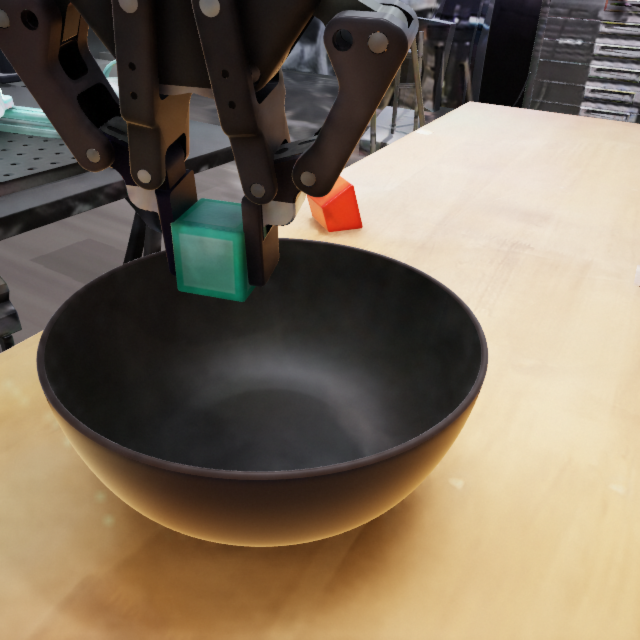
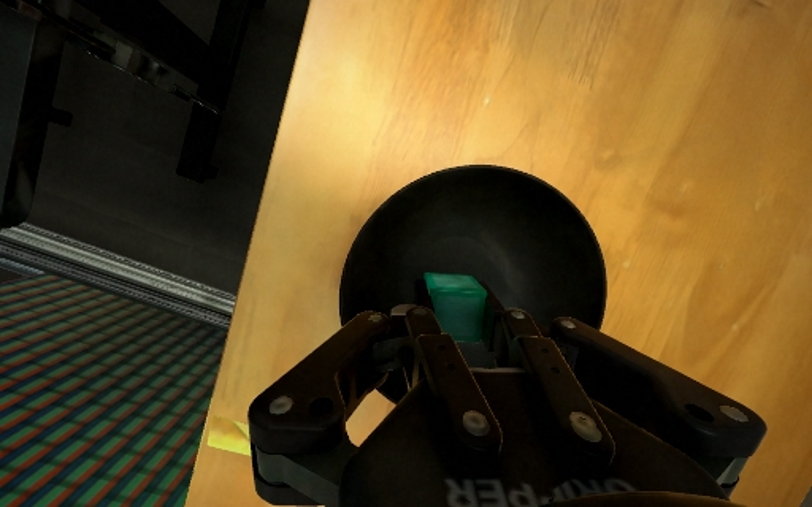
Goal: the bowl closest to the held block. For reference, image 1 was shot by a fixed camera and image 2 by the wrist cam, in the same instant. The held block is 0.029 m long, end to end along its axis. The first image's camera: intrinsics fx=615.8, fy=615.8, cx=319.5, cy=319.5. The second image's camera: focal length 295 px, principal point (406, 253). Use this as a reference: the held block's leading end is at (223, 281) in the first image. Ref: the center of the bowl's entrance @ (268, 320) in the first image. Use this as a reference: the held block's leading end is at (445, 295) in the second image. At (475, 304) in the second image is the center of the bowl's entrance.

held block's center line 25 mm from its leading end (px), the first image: (220, 224)

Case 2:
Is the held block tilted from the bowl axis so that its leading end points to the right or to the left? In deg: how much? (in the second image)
0 degrees
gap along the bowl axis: 10.3 mm
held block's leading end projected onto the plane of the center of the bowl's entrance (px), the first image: (224, 303)
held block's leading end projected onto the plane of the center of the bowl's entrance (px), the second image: (442, 290)

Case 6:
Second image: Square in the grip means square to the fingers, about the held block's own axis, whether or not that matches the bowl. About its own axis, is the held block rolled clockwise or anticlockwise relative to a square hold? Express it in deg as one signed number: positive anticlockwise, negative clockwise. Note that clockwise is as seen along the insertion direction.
-2

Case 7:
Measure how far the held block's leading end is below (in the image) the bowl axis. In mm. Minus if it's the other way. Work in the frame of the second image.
-9.2

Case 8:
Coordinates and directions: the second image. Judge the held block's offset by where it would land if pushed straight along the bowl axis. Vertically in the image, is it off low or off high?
High
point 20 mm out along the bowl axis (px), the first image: (268, 275)

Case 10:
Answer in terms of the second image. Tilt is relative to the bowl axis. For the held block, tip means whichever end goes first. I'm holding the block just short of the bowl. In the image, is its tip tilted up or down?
Up

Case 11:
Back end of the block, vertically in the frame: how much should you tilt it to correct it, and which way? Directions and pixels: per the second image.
2°, up

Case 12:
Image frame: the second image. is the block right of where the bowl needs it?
no

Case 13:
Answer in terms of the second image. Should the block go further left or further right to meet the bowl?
right
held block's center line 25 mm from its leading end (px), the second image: (454, 312)
